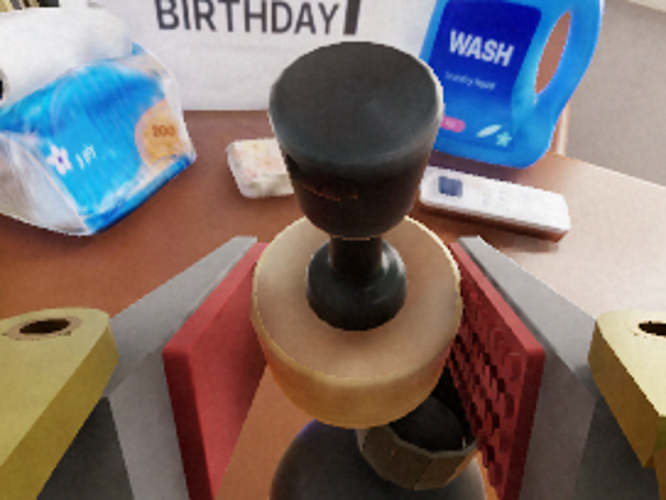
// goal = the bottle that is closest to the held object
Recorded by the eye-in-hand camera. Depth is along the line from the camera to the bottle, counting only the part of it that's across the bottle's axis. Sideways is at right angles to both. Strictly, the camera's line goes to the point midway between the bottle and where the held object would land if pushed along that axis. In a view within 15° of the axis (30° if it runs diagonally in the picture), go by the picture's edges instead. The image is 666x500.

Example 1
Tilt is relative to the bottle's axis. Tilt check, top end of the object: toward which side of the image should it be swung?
Right
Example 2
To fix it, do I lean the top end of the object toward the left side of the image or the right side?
Right side
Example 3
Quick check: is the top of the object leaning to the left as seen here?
Yes.
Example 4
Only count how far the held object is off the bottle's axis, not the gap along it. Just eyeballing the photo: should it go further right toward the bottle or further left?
It should go further right.
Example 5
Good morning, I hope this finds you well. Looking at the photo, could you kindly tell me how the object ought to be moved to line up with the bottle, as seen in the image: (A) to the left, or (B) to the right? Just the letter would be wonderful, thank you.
B
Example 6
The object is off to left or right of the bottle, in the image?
Left
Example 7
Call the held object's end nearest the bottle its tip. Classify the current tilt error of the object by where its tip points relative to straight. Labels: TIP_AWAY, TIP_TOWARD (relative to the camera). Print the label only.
TIP_AWAY
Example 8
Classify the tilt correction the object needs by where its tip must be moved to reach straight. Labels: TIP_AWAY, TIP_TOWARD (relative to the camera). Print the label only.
TIP_TOWARD
